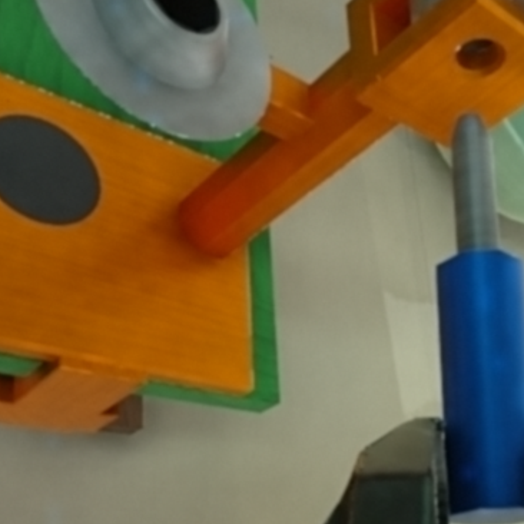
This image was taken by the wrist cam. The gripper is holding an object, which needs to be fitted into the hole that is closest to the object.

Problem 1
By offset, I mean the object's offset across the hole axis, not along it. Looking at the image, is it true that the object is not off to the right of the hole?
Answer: Yes
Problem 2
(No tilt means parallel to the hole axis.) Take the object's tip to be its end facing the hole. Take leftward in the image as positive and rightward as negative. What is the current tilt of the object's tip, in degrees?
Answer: -3°
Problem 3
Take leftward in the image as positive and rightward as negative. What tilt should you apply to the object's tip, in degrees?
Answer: 3°
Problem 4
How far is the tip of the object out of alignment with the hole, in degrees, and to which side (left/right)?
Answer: 3 degrees, right
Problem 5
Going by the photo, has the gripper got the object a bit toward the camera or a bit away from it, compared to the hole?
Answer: A bit away from the camera, 1 mm.
